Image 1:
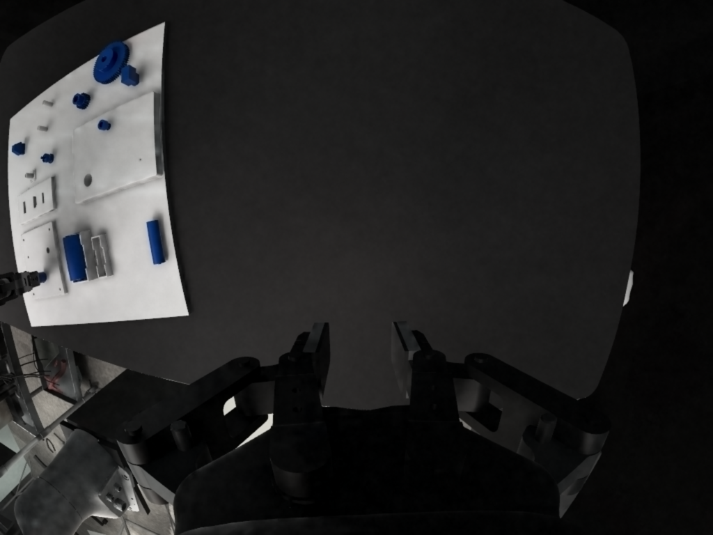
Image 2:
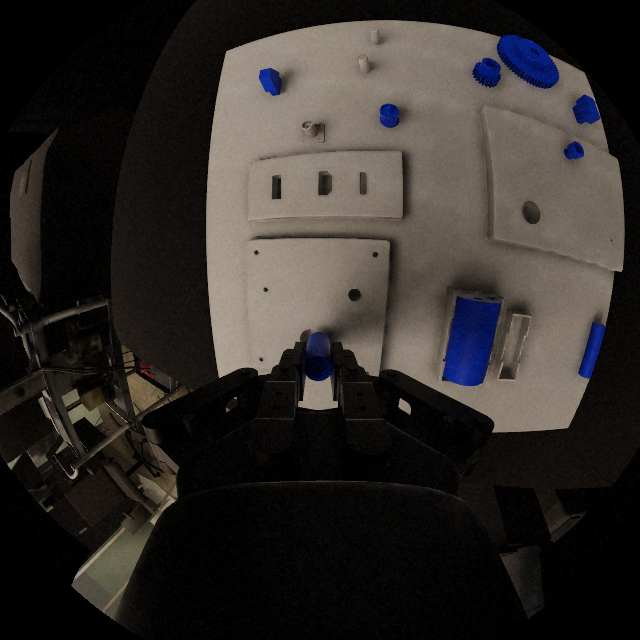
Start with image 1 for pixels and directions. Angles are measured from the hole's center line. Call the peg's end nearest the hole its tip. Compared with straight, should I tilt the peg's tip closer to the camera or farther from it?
Closer to the camera.

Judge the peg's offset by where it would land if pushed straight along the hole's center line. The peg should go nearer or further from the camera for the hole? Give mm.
Further, 7.2 mm.

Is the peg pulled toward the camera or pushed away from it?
pulled
